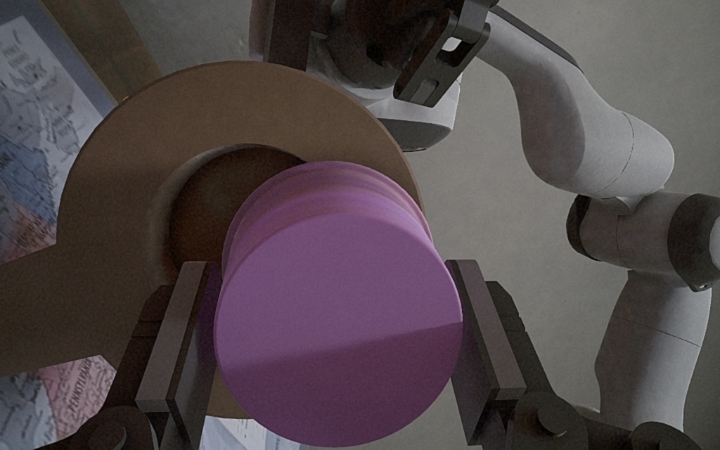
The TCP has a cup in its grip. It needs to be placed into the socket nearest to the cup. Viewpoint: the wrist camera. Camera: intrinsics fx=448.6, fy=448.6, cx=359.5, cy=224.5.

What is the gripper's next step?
Swing the cup's tail end 3° toward the top of the picture, pivoting on its leading end. Shift the cup 26 mm to the left and 5 mm toward the top of the picture. Then guide it straight in.
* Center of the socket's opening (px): (250, 248)
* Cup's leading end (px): (330, 266)
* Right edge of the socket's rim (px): (354, 246)
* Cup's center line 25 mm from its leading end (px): (334, 291)
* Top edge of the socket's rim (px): (247, 143)
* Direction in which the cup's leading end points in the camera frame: [-0.11, -0.18, 0.98]
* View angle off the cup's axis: 16°

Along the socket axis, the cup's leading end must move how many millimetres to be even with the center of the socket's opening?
Can't tell exactly from nearly end-on: roughly 0 to 10 mm. A side view would settle it.
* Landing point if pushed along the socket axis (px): (329, 262)
